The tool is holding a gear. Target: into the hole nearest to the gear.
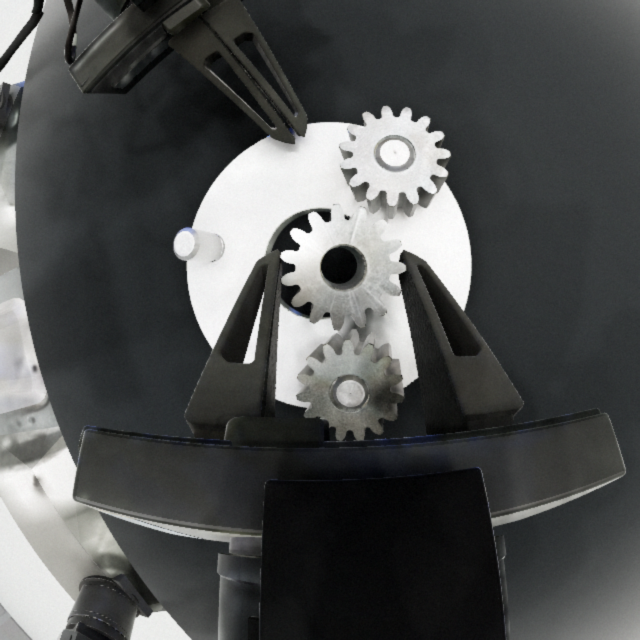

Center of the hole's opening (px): (317, 263)
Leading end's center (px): (338, 265)
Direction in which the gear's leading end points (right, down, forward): [0.00, -0.19, 0.98]
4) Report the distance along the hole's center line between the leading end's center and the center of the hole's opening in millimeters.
Unclear when looking along the axis: roughly 6 to 22 mm. A side view would help.
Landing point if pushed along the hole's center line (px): (342, 266)
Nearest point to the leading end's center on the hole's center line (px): (311, 262)
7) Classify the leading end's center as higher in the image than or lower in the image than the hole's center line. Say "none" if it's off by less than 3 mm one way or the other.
none
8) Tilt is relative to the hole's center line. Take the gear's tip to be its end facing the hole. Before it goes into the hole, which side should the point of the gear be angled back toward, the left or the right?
It should be angled back toward the right.
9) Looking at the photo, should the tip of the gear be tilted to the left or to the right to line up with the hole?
To the right.
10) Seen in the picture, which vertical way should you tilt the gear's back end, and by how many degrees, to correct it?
Up, 4°
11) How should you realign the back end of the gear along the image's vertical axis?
Tilt it up
